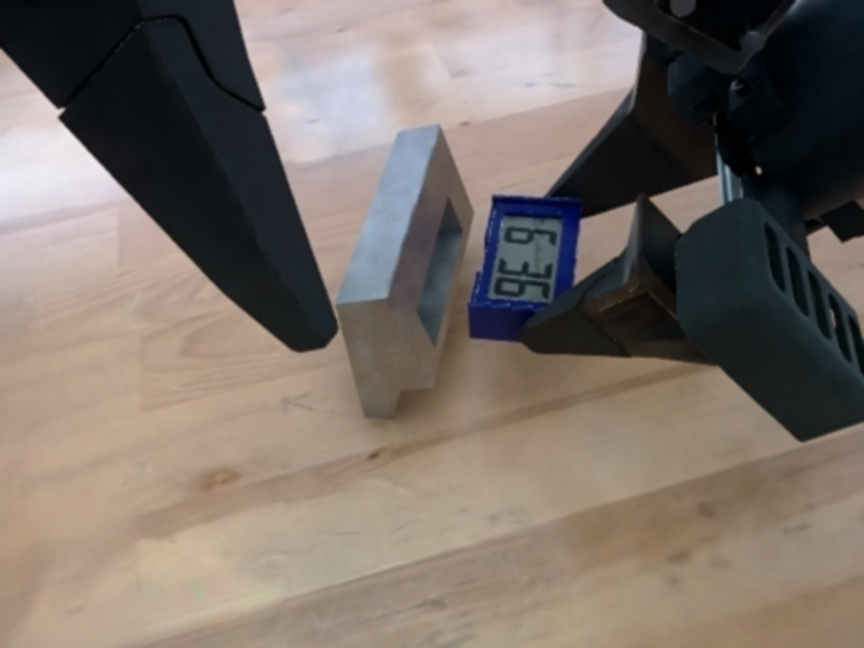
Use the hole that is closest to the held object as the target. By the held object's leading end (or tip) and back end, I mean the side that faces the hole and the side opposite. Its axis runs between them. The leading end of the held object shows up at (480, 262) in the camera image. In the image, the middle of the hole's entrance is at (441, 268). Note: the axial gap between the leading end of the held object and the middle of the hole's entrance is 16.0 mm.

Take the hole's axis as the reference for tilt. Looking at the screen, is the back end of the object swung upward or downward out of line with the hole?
downward
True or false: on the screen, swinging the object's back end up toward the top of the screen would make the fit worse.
False
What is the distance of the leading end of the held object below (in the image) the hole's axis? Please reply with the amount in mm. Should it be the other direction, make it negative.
-0.3
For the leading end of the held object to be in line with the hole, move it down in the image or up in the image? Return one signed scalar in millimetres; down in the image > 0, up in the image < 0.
0.3
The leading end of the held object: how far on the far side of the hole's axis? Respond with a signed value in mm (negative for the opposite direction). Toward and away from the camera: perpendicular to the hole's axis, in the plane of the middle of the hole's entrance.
-1.8
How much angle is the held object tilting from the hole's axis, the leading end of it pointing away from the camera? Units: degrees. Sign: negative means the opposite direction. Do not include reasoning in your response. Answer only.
-10
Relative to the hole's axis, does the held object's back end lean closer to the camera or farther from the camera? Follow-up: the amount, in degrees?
farther, 10°
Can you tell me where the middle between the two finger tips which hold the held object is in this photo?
(538, 276)
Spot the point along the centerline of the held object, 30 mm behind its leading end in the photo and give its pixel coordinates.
(563, 268)
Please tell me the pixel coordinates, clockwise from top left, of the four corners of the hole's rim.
(448, 195), (463, 232), (435, 349), (416, 312)
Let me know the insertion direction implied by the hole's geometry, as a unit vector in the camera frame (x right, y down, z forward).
[-0.92, 0.10, 0.37]
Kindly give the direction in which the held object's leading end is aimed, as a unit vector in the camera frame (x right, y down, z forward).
[-0.98, -0.08, 0.18]
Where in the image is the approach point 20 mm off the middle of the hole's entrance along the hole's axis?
(492, 262)
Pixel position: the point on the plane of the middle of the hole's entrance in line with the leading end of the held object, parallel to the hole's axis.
(440, 268)
